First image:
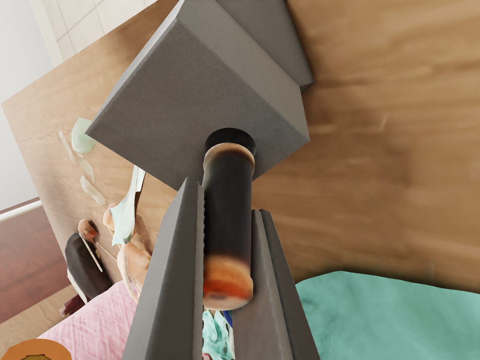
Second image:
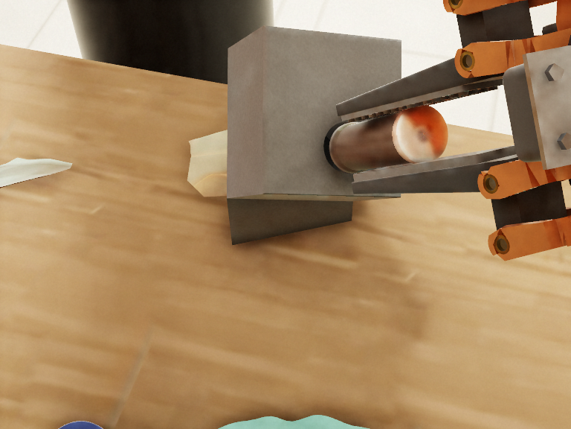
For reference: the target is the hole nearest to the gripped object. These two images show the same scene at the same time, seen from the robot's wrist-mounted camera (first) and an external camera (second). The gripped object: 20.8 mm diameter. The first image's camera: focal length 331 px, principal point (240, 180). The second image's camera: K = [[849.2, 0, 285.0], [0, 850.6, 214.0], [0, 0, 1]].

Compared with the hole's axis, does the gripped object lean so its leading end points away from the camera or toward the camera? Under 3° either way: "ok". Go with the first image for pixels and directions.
ok
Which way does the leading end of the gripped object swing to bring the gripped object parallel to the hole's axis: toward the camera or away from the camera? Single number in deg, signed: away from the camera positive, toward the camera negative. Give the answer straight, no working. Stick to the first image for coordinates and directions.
1
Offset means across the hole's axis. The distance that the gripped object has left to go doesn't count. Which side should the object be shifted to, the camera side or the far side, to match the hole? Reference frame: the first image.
The camera side, 1.5 mm.
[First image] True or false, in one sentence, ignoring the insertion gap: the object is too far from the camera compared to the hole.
True, it is too far from the camera.
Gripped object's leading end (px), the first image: (229, 161)
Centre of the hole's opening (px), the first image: (230, 149)
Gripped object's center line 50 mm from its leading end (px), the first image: (219, 269)
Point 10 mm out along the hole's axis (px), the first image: (229, 164)
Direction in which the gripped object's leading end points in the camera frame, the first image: [0.04, -0.70, 0.71]
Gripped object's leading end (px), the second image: (351, 148)
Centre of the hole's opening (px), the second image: (347, 147)
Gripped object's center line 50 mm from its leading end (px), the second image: (411, 136)
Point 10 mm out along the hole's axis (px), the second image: (357, 145)
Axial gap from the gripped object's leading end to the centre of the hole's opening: 6.5 mm
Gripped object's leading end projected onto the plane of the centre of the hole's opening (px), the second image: (344, 149)
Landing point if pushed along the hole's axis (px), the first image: (230, 151)
